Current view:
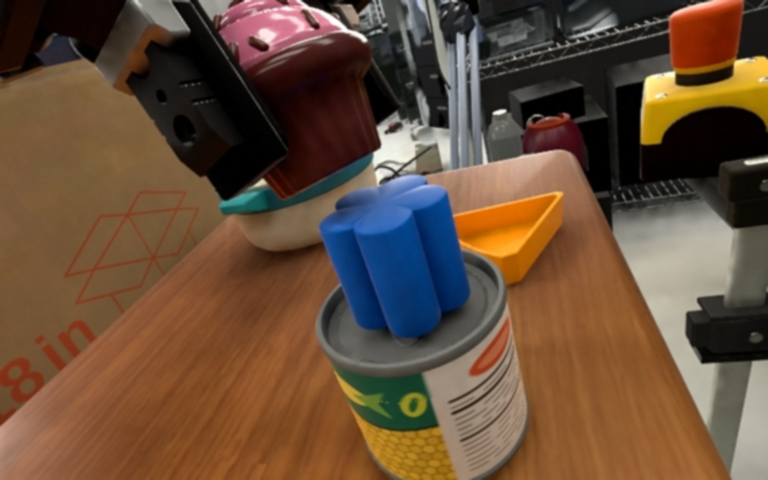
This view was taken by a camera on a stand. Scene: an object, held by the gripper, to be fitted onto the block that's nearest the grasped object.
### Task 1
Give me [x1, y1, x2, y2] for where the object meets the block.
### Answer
[110, 0, 490, 380]
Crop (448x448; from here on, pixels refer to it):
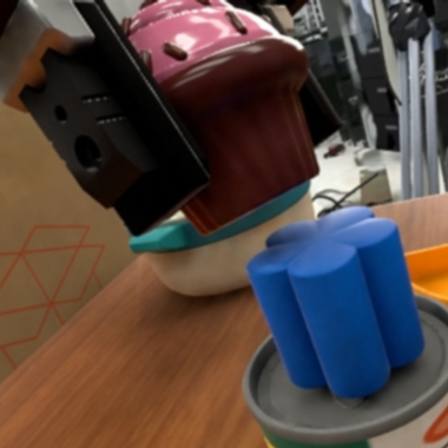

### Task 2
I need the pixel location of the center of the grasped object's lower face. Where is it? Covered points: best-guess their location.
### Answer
(262, 205)

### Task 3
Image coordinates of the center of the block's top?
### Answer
(319, 238)

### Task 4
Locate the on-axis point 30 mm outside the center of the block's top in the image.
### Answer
(281, 117)

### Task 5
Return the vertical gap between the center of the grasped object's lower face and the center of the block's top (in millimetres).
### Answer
11.0 mm

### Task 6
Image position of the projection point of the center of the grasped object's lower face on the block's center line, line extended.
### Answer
(306, 196)

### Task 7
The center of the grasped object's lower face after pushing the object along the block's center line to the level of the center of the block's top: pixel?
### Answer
(276, 244)

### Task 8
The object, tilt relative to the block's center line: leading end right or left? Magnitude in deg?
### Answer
Right, 9°

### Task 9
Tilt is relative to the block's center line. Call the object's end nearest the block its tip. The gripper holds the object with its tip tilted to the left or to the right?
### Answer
The tip is tilted to the right.

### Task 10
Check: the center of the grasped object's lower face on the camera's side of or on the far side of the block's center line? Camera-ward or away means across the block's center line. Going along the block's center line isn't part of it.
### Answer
Far side

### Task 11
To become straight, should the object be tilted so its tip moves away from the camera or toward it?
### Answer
It should be tilted so its tip moves away from the camera.

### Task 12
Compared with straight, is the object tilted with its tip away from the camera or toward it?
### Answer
It's tilted with its tip toward the camera.
